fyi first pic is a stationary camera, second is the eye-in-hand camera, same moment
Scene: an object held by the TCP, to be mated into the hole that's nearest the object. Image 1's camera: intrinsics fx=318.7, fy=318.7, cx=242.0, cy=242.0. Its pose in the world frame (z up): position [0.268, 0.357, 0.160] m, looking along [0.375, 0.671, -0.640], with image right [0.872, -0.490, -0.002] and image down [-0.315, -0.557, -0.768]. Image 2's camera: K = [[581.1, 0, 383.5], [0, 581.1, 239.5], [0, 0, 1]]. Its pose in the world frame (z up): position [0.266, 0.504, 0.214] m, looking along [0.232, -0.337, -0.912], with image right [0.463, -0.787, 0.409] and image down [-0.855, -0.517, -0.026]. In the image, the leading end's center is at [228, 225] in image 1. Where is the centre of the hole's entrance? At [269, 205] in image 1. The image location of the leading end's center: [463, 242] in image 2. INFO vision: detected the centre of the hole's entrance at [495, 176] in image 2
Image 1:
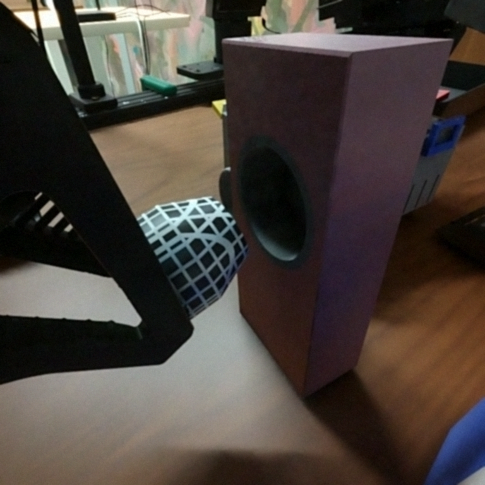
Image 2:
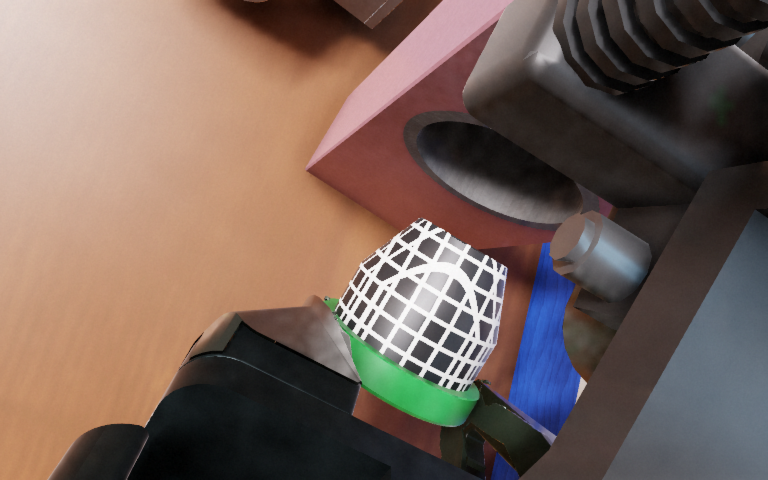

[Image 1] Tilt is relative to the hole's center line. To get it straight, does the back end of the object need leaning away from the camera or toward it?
Toward the camera
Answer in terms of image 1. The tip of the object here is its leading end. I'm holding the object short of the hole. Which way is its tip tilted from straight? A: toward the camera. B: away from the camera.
A
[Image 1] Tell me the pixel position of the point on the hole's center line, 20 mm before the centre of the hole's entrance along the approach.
[222, 220]
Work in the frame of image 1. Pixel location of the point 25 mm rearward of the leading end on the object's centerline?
[169, 265]
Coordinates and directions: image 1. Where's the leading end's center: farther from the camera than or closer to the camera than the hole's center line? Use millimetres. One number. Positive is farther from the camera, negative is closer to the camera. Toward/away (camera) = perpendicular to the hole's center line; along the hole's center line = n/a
0
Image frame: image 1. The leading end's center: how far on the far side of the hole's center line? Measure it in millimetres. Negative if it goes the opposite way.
0
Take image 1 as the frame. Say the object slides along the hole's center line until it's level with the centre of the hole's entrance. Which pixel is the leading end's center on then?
[270, 211]
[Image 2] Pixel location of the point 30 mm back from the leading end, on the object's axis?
[402, 345]
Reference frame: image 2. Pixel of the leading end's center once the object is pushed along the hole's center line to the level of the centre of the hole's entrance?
[494, 180]
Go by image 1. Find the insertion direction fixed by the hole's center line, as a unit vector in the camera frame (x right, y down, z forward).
[0.87, -0.32, 0.37]
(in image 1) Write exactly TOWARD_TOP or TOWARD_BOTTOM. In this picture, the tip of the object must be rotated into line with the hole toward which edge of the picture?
TOWARD_BOTTOM
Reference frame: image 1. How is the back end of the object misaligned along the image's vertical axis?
Tilted down
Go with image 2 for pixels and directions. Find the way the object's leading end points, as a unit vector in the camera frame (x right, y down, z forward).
[0.51, -0.86, -0.06]
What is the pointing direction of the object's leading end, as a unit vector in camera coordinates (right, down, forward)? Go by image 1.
[0.80, -0.56, 0.22]
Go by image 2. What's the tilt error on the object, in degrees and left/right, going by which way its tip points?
4° right
